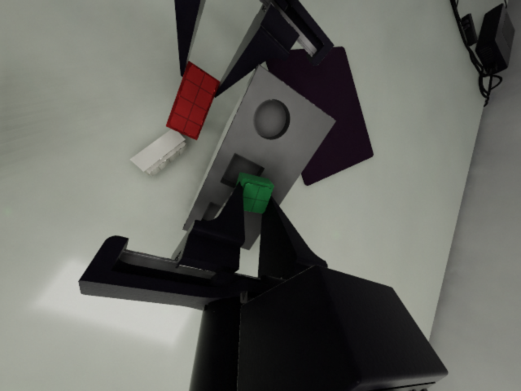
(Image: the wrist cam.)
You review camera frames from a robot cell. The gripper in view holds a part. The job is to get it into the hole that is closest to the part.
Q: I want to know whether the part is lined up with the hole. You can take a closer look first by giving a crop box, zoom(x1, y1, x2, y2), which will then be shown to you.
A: zoom(160, 140, 290, 270)
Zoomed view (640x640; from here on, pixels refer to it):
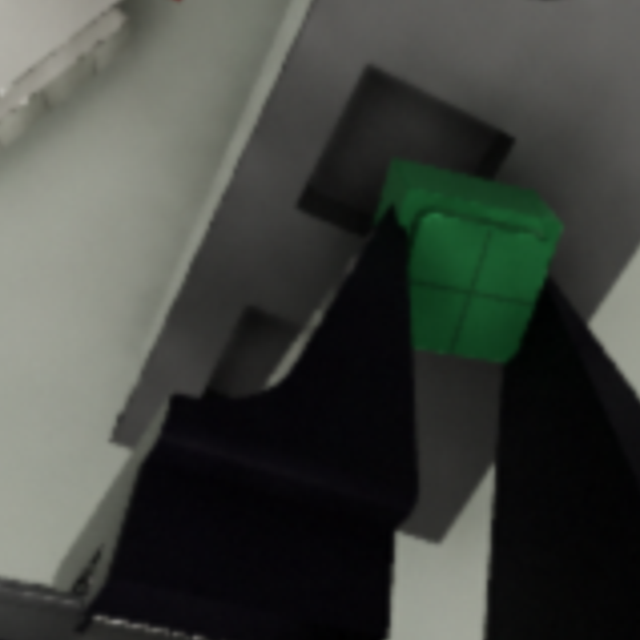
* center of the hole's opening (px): (405, 173)
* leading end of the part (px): (444, 244)
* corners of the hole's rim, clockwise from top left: (367, 62), (516, 138), (439, 271), (294, 208)
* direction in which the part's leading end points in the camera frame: [-0.25, -0.40, 0.88]
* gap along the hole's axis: 3.9 mm
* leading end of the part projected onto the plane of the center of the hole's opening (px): (442, 236)
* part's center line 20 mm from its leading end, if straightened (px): (454, 290)
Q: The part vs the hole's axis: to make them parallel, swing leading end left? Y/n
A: no
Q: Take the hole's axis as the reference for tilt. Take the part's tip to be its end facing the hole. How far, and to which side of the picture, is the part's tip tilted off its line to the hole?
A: 7° to the left
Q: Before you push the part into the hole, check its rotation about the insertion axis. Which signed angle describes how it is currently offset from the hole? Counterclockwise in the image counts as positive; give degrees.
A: +11°
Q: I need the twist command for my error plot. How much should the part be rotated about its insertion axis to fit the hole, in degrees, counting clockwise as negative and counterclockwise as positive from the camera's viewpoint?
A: -11°
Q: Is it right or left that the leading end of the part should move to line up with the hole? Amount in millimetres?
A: left, 5.1 mm
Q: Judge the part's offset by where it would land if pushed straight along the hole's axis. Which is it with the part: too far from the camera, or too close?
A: Too far from the camera, 15.7 mm.
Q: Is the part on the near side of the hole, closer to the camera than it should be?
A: No
